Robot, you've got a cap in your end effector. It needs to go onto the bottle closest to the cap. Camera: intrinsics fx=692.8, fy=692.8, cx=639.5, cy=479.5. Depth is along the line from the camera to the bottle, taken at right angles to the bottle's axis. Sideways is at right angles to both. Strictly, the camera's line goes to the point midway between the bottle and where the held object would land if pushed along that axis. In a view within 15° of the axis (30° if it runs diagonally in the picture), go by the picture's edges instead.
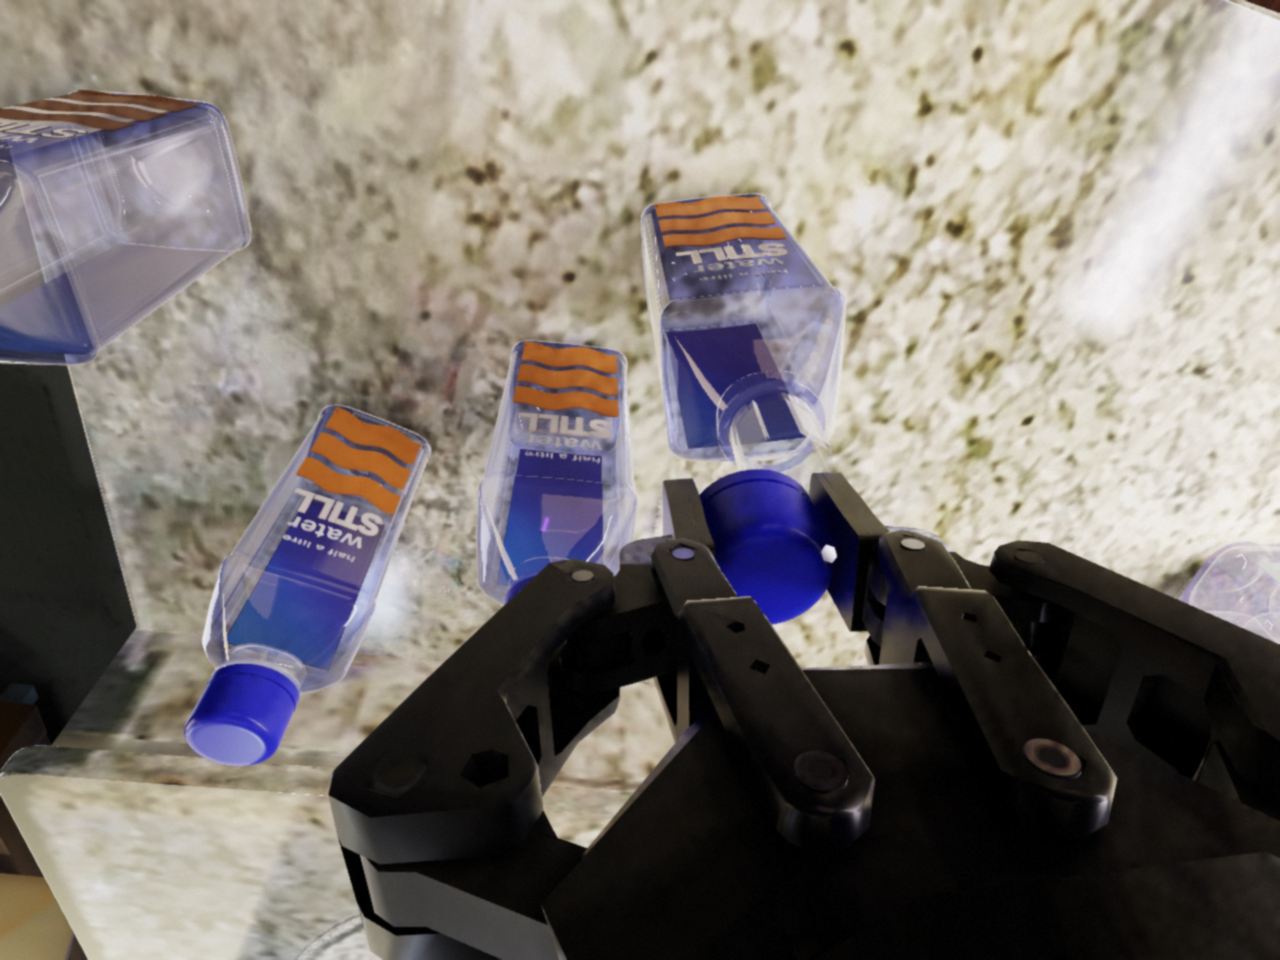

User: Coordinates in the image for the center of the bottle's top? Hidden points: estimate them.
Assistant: [787, 469]
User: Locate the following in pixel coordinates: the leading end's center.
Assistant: [750, 522]
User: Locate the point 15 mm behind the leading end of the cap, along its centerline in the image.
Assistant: [761, 561]
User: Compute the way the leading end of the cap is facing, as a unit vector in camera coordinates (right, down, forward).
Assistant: [-0.04, -0.55, 0.83]
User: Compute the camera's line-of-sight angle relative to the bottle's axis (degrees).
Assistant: 37.5
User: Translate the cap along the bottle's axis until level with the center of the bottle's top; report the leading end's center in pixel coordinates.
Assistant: [737, 477]
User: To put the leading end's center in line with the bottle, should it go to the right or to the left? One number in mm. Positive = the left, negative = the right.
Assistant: -13
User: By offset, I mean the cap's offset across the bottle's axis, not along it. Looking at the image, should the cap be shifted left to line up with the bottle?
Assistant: No
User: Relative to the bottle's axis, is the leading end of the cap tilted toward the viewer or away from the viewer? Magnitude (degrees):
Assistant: 1.8° away
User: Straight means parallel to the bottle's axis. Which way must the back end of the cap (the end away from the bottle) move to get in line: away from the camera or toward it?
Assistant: Away from the camera
